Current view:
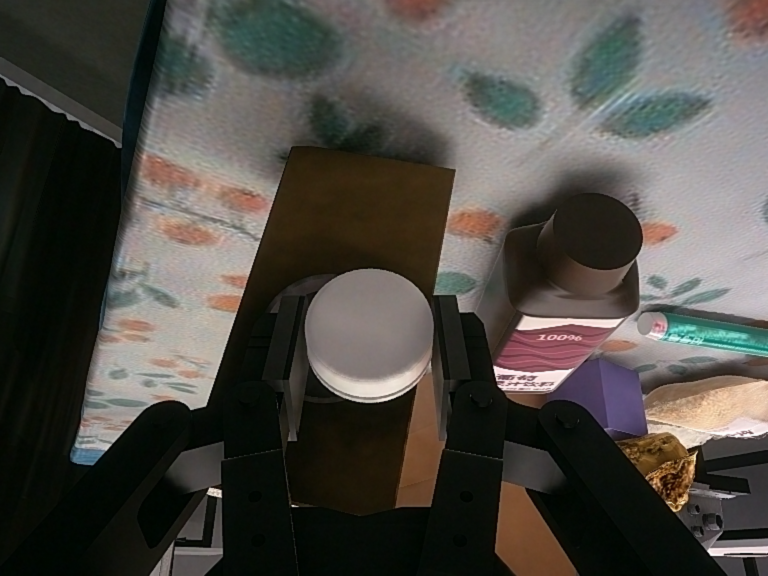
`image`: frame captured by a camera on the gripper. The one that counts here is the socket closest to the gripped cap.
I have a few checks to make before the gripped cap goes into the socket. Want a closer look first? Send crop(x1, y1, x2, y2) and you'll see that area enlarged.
crop(180, 180, 540, 540)
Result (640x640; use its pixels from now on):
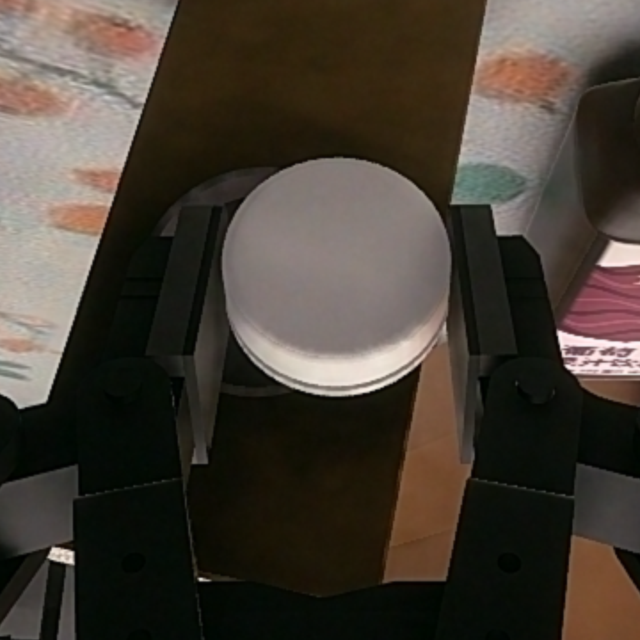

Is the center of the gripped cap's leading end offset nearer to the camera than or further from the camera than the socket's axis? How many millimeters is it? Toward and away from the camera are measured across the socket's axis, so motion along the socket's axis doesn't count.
nearer, 7 mm

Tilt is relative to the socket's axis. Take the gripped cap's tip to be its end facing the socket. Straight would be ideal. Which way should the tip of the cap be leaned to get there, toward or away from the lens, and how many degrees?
Away from the lens, 5°

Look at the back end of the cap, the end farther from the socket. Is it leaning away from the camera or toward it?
Away

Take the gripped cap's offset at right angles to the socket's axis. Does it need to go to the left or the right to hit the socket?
left

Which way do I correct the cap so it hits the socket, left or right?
left
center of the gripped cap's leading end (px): (338, 289)
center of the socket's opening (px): (260, 276)
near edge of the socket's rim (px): (274, 386)
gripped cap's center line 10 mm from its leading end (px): (336, 263)
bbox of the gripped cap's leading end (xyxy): [226, 193, 450, 397]
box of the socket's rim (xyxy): [147, 174, 374, 387]
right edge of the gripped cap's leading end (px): (448, 274)
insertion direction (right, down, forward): [-0.01, 0.43, 0.90]
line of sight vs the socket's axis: 22 deg
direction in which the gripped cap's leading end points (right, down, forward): [0.00, 0.50, 0.86]
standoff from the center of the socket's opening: 7 mm
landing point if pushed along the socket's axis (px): (338, 303)
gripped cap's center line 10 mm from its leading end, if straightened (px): (337, 268)
